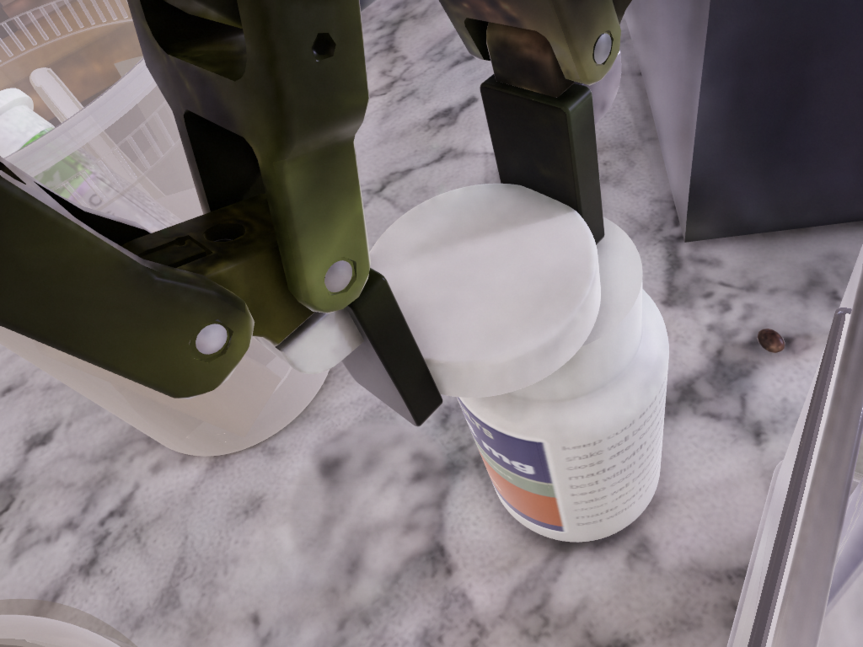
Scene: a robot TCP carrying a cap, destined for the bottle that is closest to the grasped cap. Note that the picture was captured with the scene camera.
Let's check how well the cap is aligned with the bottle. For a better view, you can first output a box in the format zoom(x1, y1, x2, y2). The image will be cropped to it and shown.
zoom(200, 20, 720, 540)
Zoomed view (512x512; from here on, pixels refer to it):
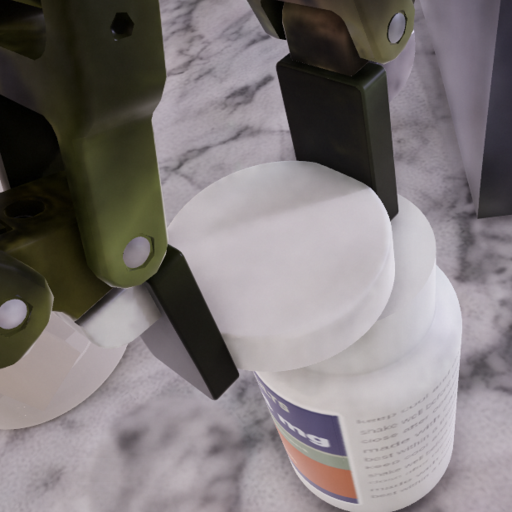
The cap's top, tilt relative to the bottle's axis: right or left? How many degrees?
1 degree left
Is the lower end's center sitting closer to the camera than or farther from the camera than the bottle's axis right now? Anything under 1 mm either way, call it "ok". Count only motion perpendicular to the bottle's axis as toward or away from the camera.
Closer
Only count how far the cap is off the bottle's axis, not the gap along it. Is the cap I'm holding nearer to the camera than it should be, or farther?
It's nearer than it should be.
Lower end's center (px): x=279, y=275
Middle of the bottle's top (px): x=336, y=250
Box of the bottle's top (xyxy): [243, 183, 435, 328]
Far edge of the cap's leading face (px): x=265, y=199
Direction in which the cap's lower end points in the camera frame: [0.24, 0.60, 0.77]
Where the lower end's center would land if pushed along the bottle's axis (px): x=281, y=284
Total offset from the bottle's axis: 0.0142 m
